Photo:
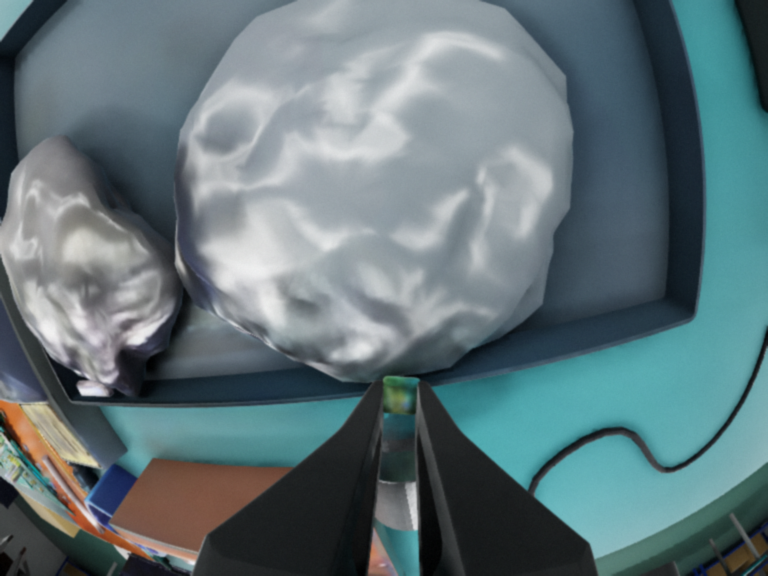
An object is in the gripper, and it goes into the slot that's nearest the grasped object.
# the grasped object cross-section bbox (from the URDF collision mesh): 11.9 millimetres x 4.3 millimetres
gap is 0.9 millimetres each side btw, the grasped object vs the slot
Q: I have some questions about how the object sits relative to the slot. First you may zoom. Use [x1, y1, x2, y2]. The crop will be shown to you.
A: [360, 350, 470, 460]
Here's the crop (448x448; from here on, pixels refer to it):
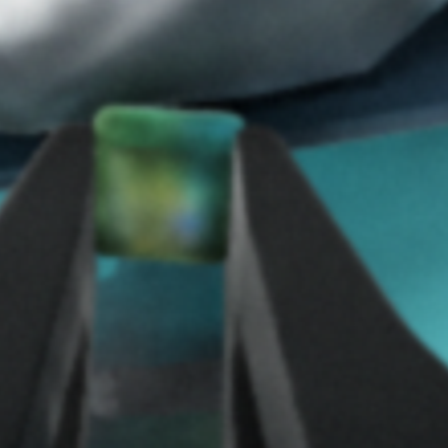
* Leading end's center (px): [159, 251]
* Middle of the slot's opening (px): [168, 388]
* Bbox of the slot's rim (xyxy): [87, 358, 249, 418]
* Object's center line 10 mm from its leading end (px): [168, 155]
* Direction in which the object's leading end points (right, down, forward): [-0.04, 0.94, 0.34]
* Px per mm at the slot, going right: 11.9
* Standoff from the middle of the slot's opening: 12.5 mm
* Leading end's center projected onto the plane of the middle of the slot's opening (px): [177, 357]
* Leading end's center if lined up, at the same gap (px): [149, 282]
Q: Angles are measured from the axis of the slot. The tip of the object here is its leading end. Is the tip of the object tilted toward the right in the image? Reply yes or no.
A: no
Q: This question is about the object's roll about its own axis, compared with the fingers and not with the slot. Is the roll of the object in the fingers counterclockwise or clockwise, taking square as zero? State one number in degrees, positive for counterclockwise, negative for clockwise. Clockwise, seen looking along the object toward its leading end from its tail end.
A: -1
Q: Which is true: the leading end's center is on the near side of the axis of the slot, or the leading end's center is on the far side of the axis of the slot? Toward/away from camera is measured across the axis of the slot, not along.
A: Far side
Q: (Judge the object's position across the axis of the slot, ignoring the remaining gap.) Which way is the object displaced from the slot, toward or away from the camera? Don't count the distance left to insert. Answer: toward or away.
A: away
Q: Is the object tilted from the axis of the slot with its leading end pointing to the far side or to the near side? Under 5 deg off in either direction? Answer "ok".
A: ok
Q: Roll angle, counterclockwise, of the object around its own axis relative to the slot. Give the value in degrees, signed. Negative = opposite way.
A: -1
